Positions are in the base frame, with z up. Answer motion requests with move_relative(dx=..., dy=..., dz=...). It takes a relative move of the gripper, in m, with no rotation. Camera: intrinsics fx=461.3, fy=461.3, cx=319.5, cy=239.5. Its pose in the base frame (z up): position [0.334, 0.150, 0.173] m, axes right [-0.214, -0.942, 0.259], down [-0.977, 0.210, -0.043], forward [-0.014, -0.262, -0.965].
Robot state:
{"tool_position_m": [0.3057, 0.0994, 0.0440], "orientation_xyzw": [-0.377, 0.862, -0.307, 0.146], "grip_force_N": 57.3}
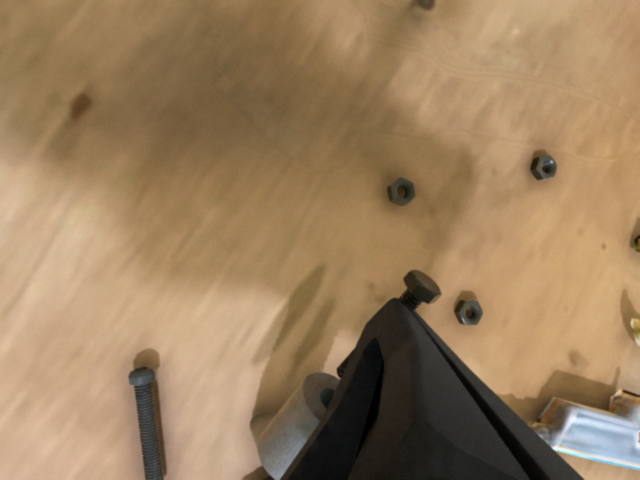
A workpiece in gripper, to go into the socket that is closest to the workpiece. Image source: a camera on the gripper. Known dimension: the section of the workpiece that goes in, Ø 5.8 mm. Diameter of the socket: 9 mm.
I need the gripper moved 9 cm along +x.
move_relative(dx=0.0900, dy=0.0000, dz=0.0000)
